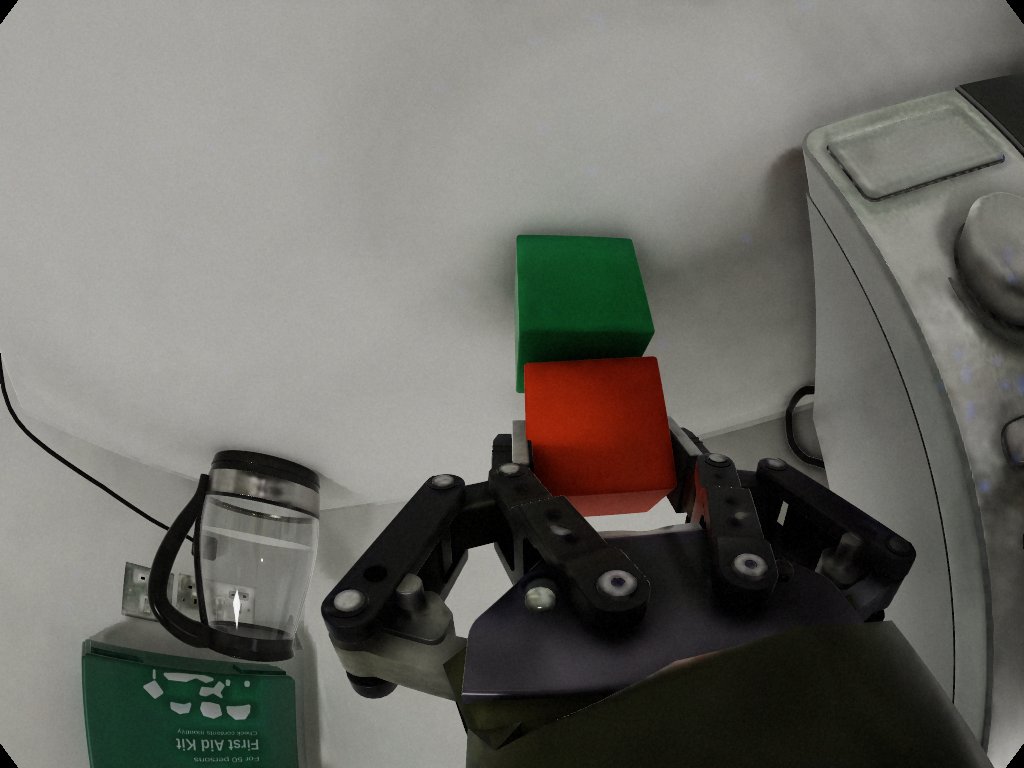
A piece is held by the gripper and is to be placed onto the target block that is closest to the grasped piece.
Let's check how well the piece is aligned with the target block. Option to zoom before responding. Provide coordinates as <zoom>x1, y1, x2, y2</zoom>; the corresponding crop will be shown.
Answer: <zoom>410, 220, 730, 540</zoom>
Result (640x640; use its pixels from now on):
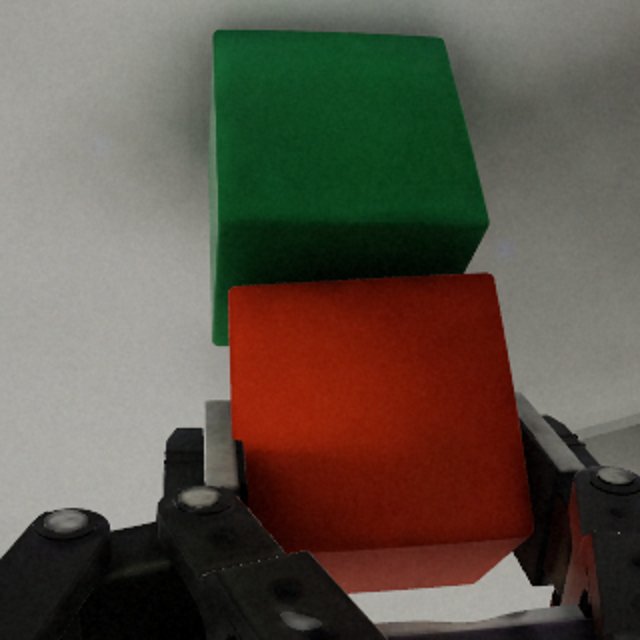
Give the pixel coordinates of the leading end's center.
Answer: [355, 335]
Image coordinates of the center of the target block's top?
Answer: [338, 292]
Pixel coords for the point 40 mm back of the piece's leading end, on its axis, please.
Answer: [371, 524]
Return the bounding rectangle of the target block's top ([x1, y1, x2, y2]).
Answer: [211, 221, 493, 349]
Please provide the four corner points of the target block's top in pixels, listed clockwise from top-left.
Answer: [218, 221], [493, 224], [428, 347], [211, 349]
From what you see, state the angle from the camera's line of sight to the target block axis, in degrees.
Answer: 61°
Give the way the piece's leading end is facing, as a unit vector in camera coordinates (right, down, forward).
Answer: [-0.01, -0.89, 0.45]
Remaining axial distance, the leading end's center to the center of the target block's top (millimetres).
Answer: 4.6 mm
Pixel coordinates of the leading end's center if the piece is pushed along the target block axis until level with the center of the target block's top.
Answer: [353, 315]
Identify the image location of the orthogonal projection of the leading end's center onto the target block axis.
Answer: [341, 313]
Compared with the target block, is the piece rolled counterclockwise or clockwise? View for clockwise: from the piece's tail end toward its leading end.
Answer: Counterclockwise
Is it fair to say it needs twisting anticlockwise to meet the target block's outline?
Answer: No
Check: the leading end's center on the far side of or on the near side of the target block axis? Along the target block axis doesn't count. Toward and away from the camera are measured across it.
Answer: Far side
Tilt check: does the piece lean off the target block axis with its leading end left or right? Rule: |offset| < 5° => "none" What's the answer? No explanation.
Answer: none
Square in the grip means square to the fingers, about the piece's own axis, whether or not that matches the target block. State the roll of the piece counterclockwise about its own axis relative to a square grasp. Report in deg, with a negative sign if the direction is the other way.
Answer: 5
